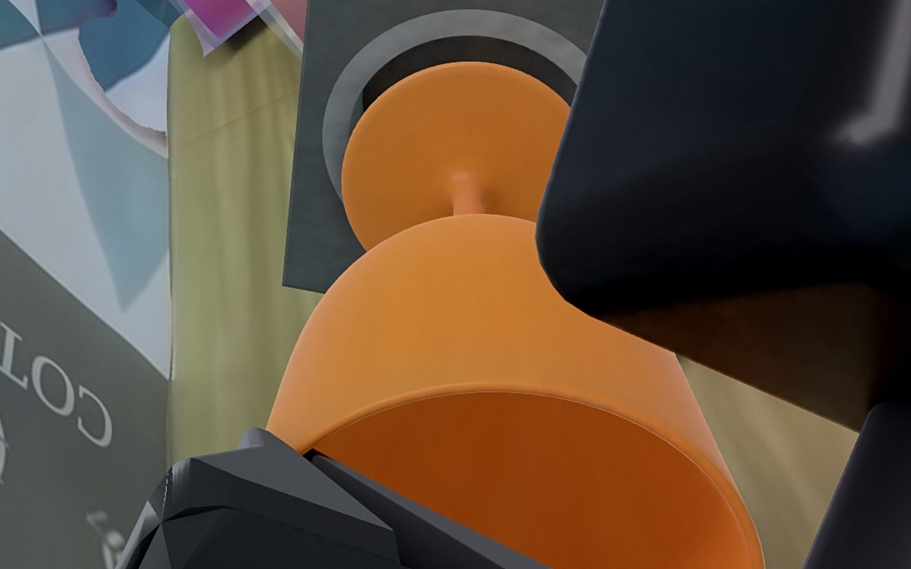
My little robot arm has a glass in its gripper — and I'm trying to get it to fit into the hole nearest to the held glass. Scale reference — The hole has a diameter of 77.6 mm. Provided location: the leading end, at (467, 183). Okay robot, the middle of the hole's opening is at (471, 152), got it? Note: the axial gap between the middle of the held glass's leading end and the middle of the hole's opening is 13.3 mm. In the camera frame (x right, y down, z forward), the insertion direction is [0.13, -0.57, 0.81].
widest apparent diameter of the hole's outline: 252 px
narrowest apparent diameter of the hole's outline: 217 px
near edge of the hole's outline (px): (487, 36)
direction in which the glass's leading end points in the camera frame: [0.04, -0.43, 0.90]
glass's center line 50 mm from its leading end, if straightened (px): (453, 286)
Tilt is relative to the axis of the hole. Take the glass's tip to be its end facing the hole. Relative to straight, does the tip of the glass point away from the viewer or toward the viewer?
away
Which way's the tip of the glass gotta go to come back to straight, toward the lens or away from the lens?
Toward
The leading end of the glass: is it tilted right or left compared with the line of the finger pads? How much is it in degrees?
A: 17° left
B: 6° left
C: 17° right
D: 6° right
D
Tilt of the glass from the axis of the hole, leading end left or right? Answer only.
left
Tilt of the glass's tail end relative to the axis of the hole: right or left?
right
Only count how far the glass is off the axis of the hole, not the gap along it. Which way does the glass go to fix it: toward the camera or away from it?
Toward the camera, 3 mm.
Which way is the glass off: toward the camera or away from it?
Away from the camera, 3 mm.
